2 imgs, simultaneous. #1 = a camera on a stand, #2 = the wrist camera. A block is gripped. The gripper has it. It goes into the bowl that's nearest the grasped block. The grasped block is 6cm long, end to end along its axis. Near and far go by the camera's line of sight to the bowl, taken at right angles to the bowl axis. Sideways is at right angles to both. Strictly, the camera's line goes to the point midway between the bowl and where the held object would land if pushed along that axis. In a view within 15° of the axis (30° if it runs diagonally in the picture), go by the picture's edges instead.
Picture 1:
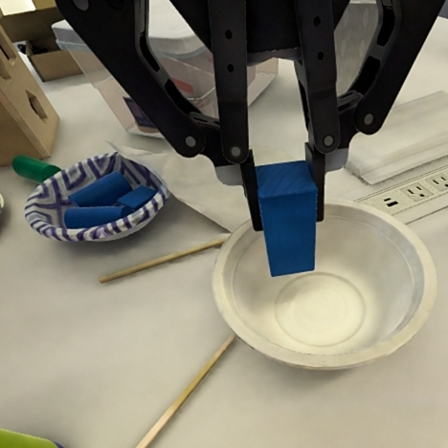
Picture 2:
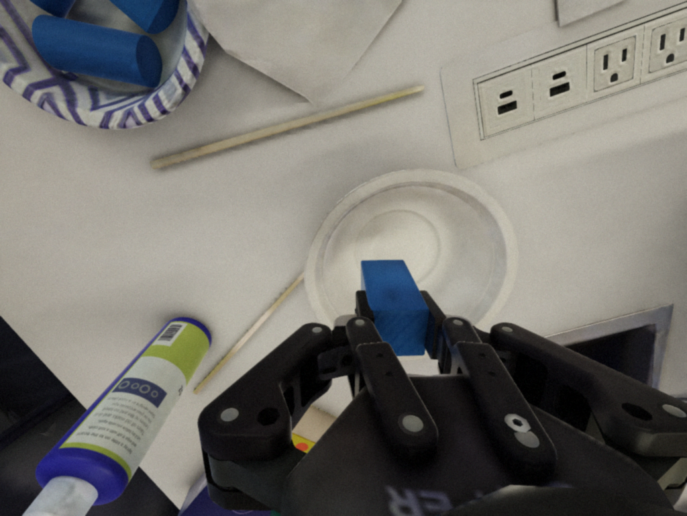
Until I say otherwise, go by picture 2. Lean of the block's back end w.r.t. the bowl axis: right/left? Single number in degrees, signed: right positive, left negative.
0
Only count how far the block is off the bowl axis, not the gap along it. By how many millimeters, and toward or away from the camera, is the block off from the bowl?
12.4 mm toward the camera.
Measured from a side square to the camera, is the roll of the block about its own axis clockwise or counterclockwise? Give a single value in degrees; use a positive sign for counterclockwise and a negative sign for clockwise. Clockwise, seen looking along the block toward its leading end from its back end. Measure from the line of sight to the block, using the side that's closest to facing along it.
-17
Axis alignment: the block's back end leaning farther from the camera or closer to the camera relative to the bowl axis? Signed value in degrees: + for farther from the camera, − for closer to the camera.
0
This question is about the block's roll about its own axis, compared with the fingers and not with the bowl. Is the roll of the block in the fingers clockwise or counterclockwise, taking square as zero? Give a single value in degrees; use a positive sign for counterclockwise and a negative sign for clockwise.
1
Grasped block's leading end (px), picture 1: [289, 258]
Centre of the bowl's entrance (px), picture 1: [321, 264]
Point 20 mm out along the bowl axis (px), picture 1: [323, 243]
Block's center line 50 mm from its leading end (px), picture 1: [284, 194]
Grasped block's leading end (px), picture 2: [381, 278]
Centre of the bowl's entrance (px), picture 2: [410, 278]
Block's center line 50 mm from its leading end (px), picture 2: [394, 321]
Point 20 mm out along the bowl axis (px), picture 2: [417, 292]
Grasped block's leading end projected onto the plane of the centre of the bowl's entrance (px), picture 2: [380, 274]
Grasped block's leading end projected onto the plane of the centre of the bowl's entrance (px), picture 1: [289, 265]
